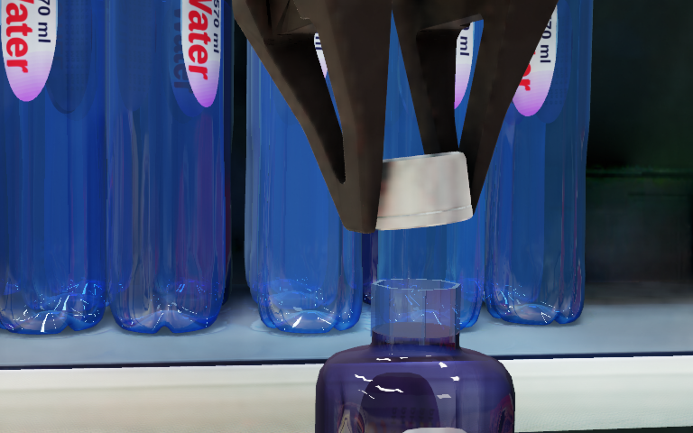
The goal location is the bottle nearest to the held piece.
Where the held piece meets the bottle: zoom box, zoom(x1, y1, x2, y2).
zoom(350, 140, 570, 360)
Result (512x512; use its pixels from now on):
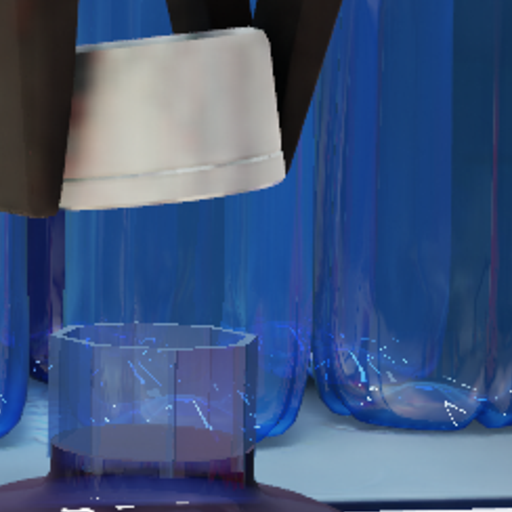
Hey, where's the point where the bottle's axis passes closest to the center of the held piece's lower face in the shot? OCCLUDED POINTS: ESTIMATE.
(156, 192)
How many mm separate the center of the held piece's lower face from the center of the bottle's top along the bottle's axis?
18 mm
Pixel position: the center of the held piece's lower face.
(158, 192)
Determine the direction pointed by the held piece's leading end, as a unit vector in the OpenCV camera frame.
[0.11, 0.99, 0.07]
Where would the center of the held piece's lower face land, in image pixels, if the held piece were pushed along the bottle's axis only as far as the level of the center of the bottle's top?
(155, 334)
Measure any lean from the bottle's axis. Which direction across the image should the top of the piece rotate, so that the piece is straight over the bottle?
Right
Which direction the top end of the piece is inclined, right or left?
It is inclined to the left.
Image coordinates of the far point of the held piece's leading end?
(157, 182)
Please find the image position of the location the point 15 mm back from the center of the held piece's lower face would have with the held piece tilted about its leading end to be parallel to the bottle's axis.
(160, 74)
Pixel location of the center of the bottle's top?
(154, 335)
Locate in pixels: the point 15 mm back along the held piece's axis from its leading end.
(145, 75)
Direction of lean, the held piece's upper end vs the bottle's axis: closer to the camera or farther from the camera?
closer
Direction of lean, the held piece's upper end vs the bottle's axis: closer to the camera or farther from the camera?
closer
